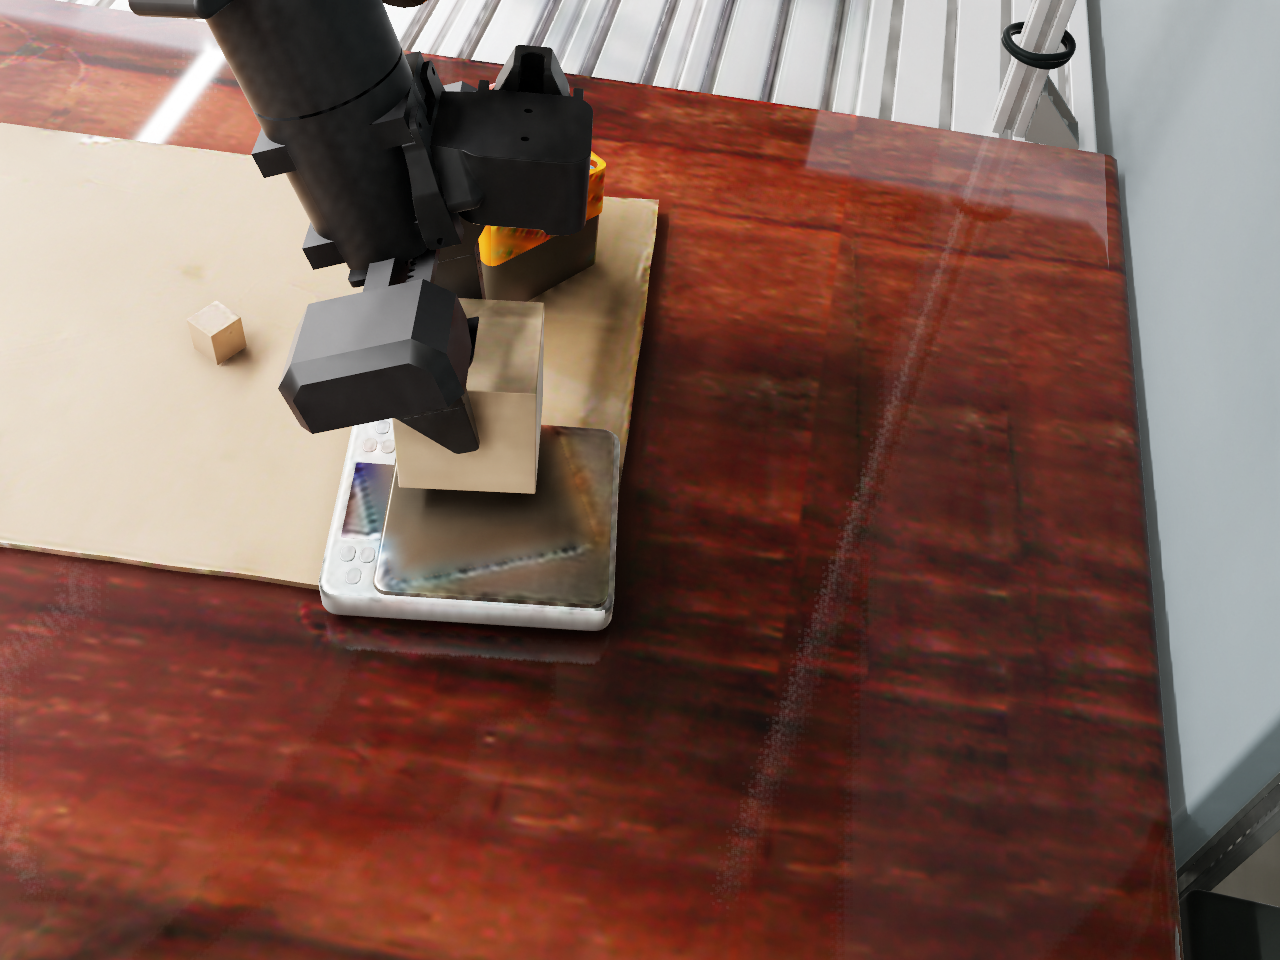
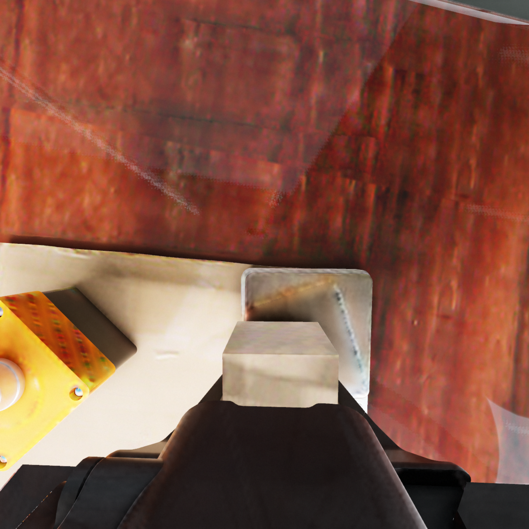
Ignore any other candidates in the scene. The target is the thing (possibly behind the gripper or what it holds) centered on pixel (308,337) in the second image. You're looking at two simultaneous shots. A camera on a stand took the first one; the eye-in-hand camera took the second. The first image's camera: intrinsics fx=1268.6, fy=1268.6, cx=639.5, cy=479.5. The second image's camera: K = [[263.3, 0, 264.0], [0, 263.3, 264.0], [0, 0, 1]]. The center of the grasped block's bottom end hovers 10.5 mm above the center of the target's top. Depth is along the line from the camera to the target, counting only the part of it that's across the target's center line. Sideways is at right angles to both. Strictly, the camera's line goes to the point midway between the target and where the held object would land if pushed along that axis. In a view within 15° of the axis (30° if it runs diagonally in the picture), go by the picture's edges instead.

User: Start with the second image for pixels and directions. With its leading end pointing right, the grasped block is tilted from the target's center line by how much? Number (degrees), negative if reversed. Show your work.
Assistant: Leading end at (277, 360)
50 mm back along its center line: (279, 399)
If it were straight, that would be at (286, 397)
The difference has a component of 7.0 px left
At about 1.82 px/mm, that's 7.0 / 1.82 = 3.8 mm
Its back end leans asin(3.8 / 50) = 4° that way, so its leading end points right
Final answer: 4

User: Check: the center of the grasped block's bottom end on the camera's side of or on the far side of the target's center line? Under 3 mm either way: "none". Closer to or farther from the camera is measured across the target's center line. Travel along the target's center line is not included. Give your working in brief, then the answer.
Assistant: The second image: leading end at (277, 360), target at (308, 337)
The first image: leading end at (473, 443), target at (500, 504)
Let g be the gap along the axis, d the offset away from the second image's camera, and s the offset to the right in the second image
s ≈ -29.2 mm
In the second image it looks 1.0 mm out along the axis: 0.36 g + 0.92 d + 0.17 s = 1.0
In the first image it looks 27.4 mm out along the axis: 0.62 g - 0.27 d - 0.74 s = 27.4
Solving: g = 10.4 mm, d = 2.4 mm
Final answer: none
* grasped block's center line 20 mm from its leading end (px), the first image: (472, 411)
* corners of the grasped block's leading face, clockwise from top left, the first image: (415, 395), (542, 402), (535, 494), (398, 488)
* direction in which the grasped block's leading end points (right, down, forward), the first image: [-0.07, 0.69, 0.72]
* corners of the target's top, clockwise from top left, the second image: (244, 272), (373, 273), (369, 399), (243, 401)
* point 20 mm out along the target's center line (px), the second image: (314, 346)
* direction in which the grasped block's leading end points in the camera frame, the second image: [0.03, -0.06, 1.00]
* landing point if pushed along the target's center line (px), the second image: (275, 355)
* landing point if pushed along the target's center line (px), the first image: (473, 458)

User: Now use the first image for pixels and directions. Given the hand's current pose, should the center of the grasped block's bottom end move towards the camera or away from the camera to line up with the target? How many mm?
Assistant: 26.9 mm towards
